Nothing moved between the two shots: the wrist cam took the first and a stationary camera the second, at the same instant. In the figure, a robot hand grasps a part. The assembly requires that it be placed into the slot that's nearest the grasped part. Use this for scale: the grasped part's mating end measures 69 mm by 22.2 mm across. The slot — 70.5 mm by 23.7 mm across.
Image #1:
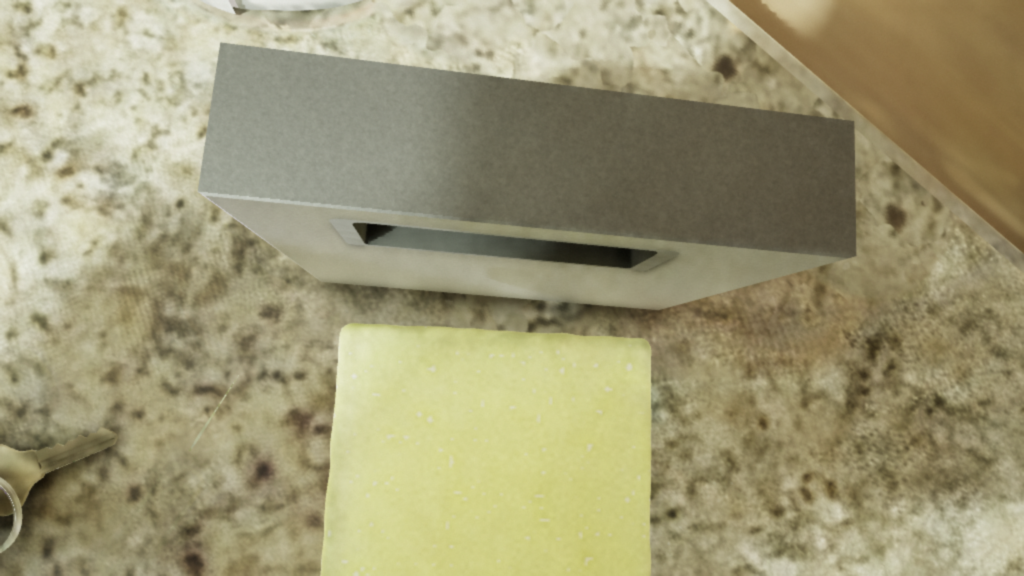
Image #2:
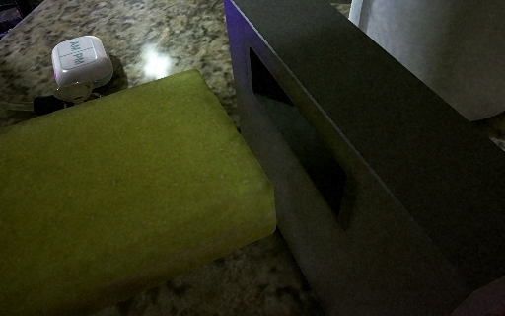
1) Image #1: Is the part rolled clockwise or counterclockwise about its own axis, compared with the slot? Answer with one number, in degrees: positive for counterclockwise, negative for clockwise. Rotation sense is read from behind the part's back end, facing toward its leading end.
5
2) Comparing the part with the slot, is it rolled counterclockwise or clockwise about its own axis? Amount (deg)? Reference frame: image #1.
Counterclockwise, 5°
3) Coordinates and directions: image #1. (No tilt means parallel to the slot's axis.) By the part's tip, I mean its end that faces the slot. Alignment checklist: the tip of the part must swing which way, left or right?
right
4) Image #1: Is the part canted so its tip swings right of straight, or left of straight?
Left
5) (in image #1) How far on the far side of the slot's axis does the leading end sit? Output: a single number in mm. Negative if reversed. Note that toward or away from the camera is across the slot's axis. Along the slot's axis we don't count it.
-1.8
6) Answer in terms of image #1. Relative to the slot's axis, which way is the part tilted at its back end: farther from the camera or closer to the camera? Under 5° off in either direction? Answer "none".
none
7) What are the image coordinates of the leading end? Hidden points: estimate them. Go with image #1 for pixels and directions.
[496, 331]
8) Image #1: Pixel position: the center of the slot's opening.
[505, 247]
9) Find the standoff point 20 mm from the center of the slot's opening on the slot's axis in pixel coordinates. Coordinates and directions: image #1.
[499, 329]
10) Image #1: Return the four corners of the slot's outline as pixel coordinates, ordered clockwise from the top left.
[350, 221], [662, 251], [630, 268], [364, 244]
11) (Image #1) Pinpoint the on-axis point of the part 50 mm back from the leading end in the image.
[487, 555]
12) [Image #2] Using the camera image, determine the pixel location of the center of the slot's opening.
[289, 123]
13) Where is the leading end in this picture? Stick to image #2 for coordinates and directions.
[234, 137]
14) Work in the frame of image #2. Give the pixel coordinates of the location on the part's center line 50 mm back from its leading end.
[87, 192]
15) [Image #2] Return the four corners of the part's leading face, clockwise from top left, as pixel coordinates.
[196, 64], [278, 182], [281, 229], [207, 110]
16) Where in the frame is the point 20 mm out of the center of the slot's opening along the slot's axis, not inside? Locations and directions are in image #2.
[237, 142]
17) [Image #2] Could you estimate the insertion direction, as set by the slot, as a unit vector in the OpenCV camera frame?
[0.92, -0.34, 0.20]
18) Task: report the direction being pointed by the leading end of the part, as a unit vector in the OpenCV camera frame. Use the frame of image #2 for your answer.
[0.91, -0.35, 0.23]
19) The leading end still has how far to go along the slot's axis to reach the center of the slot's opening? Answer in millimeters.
20.7 mm
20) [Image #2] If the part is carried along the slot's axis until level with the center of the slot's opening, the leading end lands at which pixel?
[288, 118]
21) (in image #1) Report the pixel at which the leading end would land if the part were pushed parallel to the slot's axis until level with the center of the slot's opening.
[502, 245]
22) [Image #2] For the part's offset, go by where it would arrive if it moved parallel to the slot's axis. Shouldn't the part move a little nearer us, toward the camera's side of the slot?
No
